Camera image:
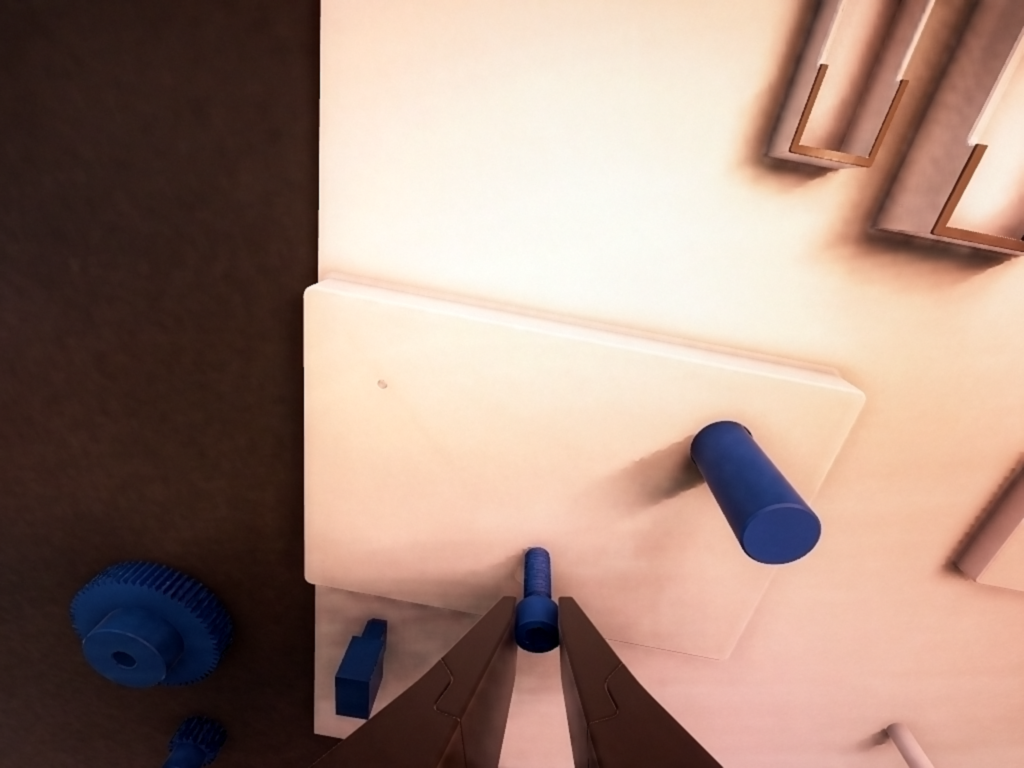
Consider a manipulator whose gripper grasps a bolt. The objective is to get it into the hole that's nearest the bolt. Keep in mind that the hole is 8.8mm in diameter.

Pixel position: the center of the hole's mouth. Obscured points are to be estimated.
(528, 574)
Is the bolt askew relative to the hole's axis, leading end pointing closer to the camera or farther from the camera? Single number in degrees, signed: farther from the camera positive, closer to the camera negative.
-0.9
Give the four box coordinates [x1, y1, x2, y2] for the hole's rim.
[515, 563, 542, 584]
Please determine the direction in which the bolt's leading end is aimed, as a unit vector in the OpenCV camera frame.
[0.05, -0.40, 0.91]
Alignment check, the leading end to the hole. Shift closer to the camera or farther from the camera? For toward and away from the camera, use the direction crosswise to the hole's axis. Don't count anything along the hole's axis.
Farther
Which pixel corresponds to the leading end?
(537, 557)
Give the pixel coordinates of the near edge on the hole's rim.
(529, 563)
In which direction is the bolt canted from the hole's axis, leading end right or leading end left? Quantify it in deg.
Left, 1.0°
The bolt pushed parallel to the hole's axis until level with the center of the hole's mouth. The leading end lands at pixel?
(537, 554)
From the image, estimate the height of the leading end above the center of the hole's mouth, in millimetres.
1.3 mm
